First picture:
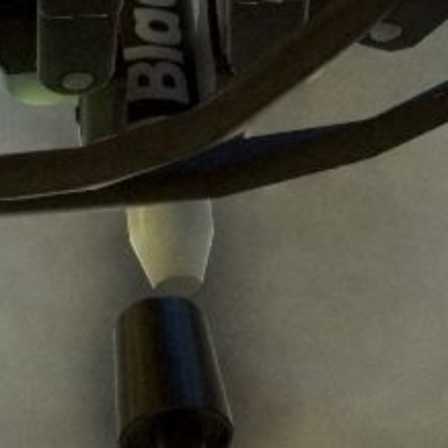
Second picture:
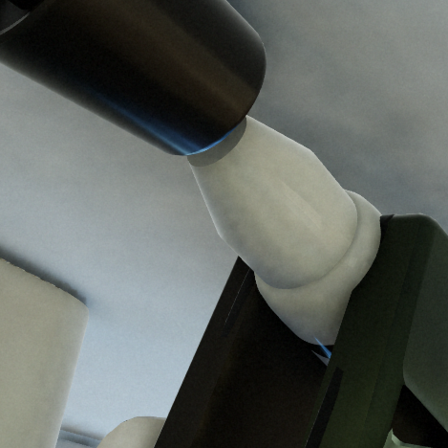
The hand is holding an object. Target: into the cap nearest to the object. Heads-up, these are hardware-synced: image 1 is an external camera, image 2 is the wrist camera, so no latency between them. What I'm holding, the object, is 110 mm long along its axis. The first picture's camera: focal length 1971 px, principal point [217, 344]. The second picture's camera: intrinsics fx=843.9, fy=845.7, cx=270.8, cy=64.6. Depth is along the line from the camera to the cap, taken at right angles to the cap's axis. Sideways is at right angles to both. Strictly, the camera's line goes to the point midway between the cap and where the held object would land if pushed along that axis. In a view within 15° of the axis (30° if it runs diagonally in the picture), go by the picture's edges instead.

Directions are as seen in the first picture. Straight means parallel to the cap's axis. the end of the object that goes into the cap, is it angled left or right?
left
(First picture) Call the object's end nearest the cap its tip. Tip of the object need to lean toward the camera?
Yes
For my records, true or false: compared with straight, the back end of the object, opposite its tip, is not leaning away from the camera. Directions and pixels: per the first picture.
True
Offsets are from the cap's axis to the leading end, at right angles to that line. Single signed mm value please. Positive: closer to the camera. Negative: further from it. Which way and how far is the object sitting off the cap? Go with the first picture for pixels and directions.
1.5
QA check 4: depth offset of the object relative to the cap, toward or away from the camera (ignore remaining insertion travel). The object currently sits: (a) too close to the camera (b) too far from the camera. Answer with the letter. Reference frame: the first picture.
a
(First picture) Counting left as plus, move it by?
4.0 mm
